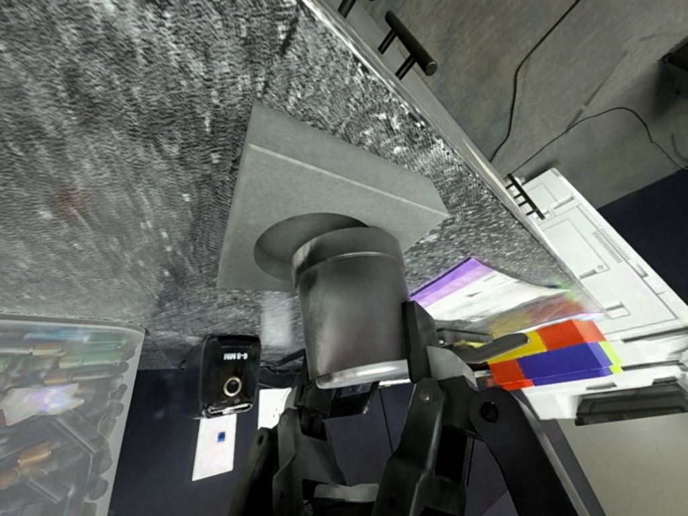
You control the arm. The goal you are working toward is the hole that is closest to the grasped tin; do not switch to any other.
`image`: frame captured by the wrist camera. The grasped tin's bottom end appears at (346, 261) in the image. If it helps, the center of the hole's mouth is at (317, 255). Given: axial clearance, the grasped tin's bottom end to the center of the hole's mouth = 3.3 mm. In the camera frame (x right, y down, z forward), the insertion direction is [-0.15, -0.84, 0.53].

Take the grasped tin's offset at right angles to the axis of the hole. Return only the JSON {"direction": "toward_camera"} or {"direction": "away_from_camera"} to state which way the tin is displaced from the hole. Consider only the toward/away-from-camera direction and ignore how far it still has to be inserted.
{"direction": "away_from_camera"}
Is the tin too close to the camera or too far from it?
Too far
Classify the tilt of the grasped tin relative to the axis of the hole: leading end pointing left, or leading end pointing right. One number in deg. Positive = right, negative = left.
0
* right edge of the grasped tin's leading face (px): (400, 253)
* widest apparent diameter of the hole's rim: 124 px
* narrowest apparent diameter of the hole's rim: 70 px
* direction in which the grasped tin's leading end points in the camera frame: [-0.15, -0.85, 0.51]
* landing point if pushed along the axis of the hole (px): (345, 257)
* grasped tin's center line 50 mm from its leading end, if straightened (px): (359, 336)
